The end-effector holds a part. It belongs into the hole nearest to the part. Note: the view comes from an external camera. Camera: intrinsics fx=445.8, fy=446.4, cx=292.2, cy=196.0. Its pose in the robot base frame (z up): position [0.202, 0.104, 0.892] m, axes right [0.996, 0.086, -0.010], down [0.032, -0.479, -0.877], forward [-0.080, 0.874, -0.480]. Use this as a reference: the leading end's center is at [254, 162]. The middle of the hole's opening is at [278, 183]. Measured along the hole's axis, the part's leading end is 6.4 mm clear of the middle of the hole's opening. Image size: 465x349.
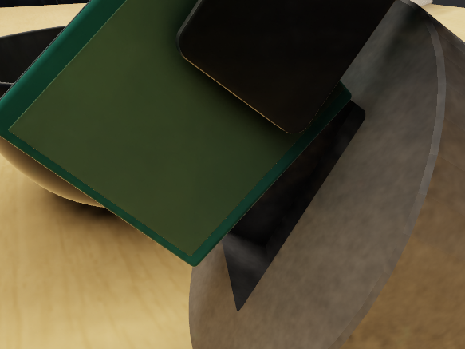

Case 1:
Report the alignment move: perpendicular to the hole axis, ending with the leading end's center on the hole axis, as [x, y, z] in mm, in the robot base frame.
[-0.8, -0.7, -1.5]
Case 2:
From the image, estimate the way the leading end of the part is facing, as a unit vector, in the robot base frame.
[0.62, 0.20, -0.76]
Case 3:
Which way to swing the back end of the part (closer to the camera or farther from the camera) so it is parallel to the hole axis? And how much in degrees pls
3° farther
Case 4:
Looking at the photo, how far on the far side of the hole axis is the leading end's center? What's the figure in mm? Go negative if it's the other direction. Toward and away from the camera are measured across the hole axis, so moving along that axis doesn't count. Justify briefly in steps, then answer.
Leading end at [254, 162], hole at [278, 183]
Gap along the axis ≈ 6.4 mm
Pushed straight in, it lands at [282, 175]
Its miss has a component of 0.4 px closer to the camera
Scale that way ≈ 2.05 px/mm
Offset = 0.4 / 2.05 = 0.2 mm
Answer: -0.2
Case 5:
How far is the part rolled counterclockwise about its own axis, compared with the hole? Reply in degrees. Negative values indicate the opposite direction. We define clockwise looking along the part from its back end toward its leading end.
9
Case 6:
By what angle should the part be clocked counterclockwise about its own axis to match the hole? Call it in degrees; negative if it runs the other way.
-9
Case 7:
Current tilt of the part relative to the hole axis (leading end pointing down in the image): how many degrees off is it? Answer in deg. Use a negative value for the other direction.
16
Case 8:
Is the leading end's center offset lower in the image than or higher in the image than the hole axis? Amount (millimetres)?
1.8 mm higher
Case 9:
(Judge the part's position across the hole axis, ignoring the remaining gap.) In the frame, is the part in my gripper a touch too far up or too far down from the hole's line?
up
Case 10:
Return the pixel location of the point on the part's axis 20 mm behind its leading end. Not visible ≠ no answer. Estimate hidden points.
[174, 89]
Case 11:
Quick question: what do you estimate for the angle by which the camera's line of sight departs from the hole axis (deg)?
66
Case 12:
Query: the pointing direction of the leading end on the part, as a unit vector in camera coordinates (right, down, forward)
[0.65, 0.59, 0.48]
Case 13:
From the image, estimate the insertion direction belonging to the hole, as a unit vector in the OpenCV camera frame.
[0.82, 0.36, 0.44]
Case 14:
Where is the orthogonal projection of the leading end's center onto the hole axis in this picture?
[250, 170]
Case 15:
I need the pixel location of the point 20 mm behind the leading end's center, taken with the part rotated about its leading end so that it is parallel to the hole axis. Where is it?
[155, 116]
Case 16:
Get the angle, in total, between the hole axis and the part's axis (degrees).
16
